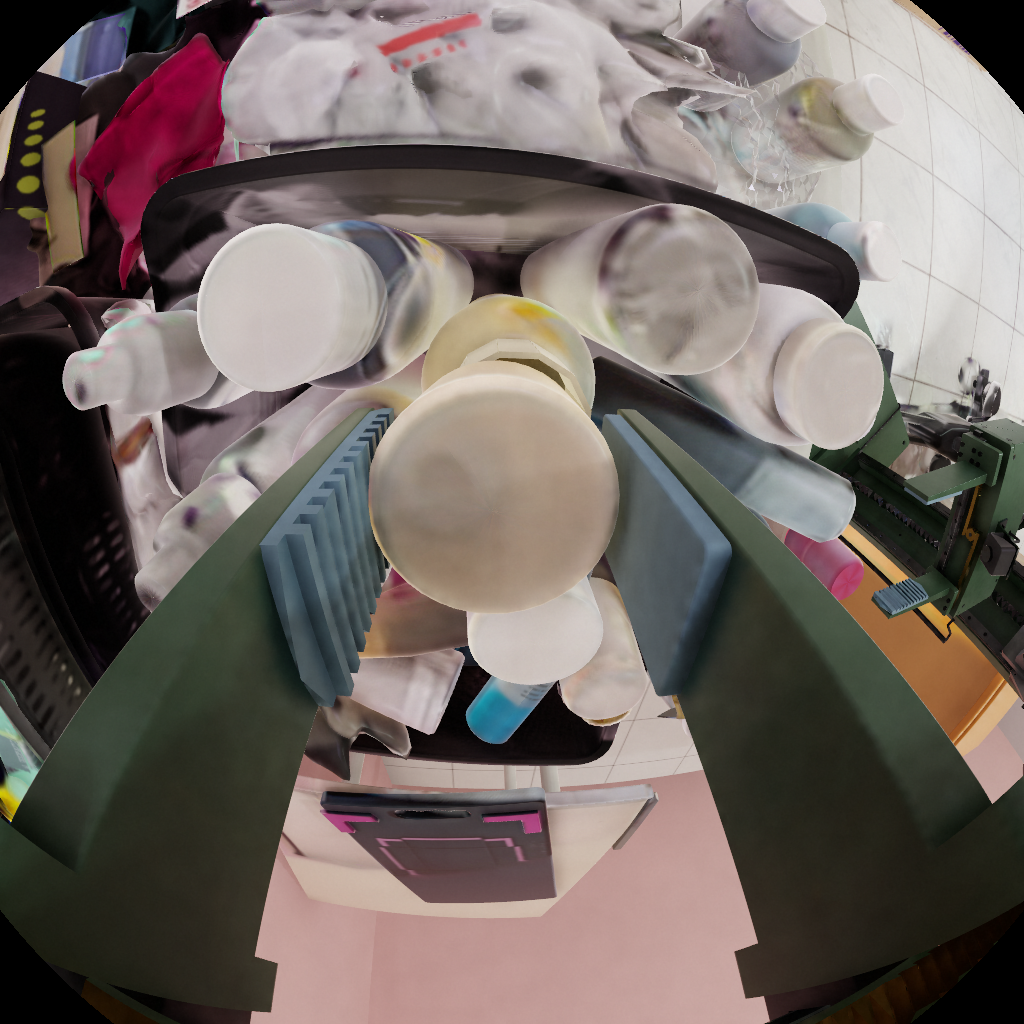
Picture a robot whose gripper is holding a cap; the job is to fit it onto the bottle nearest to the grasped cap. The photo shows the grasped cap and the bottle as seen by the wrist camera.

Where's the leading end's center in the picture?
[495, 453]

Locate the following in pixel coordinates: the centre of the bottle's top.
[515, 426]

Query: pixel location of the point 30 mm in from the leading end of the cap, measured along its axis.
[496, 505]

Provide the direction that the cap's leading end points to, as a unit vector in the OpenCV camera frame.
[-0.04, -0.39, 0.92]

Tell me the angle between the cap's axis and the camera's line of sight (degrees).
15.2 deg

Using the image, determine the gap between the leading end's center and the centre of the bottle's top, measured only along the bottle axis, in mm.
4.3 mm

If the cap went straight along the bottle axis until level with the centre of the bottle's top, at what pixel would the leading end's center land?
[495, 446]

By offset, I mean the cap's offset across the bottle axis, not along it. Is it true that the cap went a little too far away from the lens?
Yes

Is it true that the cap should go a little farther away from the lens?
No

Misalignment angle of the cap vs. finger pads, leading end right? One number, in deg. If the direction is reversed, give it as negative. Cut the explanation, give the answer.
0.1

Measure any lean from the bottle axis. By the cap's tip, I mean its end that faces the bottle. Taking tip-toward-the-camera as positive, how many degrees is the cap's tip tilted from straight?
-5.0 degrees

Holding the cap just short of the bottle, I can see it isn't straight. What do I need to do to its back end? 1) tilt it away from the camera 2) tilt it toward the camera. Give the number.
1
